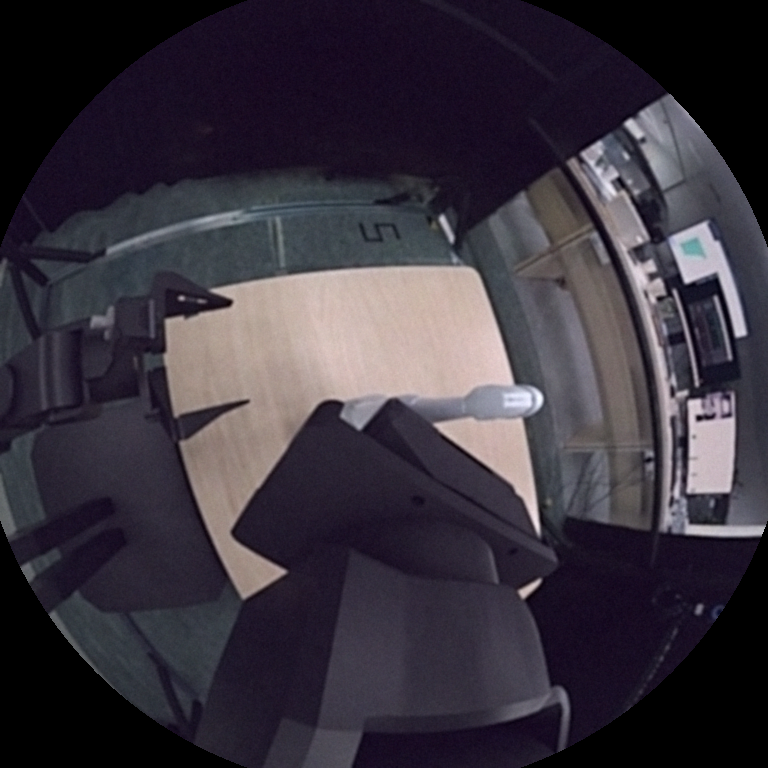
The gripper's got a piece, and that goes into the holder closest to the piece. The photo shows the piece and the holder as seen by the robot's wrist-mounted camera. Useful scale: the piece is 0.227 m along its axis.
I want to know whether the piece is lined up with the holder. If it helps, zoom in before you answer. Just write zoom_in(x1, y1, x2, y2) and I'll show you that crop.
zoom_in(300, 340, 430, 470)
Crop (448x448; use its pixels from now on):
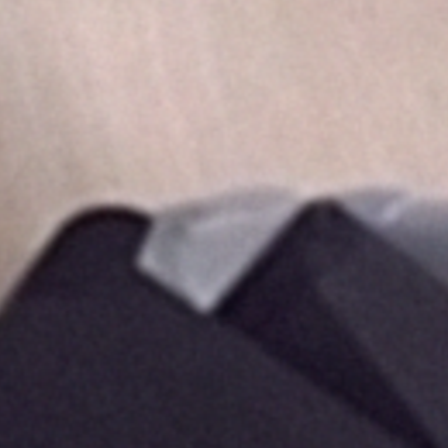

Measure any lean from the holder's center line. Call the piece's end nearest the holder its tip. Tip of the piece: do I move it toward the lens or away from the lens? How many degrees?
Toward the lens, 6°

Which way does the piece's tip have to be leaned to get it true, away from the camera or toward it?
Toward

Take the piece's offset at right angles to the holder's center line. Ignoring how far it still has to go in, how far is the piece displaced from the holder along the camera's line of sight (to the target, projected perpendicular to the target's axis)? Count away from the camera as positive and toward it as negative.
-2.6 mm

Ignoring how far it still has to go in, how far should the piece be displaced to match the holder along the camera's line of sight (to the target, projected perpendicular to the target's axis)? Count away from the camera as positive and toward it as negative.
+2.6 mm
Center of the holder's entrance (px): (224, 263)
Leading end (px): (219, 263)
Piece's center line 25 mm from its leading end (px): (239, 261)
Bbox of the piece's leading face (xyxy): [179, 223, 258, 303]
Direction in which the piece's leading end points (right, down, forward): [-0.29, 0.13, 0.95]
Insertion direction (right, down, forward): [-0.39, 0.15, 0.91]
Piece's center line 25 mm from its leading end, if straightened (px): (249, 260)
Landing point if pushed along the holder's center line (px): (216, 263)
